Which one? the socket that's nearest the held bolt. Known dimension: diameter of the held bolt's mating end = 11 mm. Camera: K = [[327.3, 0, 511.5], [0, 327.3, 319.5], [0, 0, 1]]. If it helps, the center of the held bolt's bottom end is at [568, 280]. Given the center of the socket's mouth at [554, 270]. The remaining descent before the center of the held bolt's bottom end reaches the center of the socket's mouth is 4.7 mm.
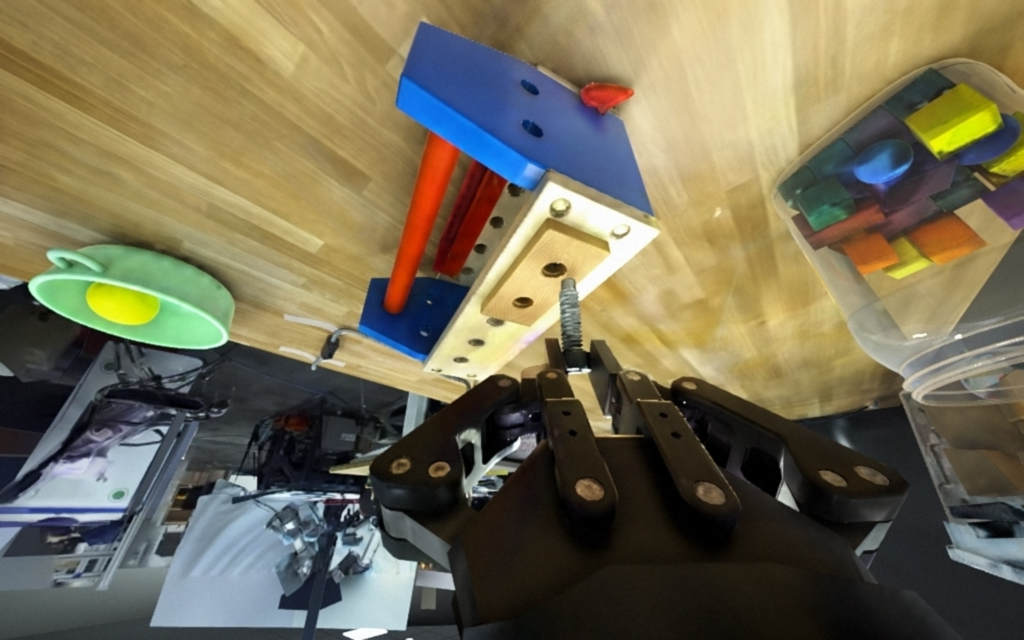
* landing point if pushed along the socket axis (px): [567, 273]
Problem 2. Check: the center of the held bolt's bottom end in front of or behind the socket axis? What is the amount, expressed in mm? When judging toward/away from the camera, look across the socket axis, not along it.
behind, 4.4 mm
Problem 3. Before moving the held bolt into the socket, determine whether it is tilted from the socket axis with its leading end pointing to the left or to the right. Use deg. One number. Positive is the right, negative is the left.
+2.7
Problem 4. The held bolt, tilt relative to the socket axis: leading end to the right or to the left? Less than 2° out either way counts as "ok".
right
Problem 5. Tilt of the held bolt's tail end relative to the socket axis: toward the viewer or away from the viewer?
away
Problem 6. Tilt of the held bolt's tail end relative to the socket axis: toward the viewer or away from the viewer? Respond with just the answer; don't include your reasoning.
away
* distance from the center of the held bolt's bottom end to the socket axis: 8.3 mm
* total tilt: 14.1°
